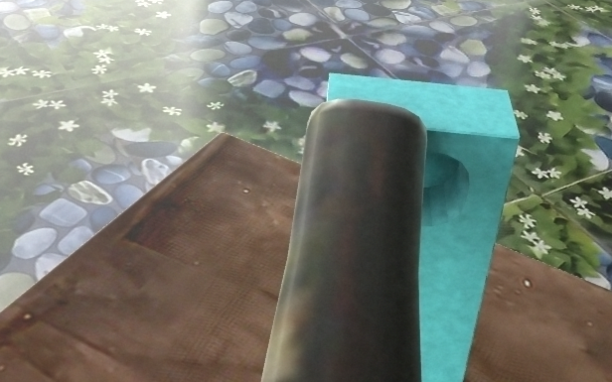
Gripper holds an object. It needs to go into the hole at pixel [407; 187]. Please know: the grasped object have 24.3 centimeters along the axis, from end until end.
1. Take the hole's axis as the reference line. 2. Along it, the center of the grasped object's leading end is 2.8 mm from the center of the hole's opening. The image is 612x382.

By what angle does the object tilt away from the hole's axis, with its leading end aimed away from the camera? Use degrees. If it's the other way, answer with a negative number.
+3.3
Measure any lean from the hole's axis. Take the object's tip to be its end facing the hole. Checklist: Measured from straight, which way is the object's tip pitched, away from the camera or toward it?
The tip is pitched 3.3° away from the camera.
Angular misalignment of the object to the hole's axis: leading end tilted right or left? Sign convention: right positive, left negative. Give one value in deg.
+2.7
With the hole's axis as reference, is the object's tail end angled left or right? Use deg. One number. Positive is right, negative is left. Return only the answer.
-2.7
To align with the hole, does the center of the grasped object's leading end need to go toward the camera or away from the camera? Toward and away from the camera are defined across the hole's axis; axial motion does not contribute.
Away
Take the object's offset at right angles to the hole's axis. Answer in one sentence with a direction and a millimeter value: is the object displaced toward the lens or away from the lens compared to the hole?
It is displaced 17.5 mm toward the lens.
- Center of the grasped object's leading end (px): [366, 137]
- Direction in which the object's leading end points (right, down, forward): [0.08, -0.43, 0.90]
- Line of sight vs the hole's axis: 36.5°
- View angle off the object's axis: 30.2°
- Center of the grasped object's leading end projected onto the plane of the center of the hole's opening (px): [366, 130]
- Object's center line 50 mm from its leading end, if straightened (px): [366, 279]
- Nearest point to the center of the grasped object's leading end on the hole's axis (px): [407, 194]
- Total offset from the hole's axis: 20.0 mm
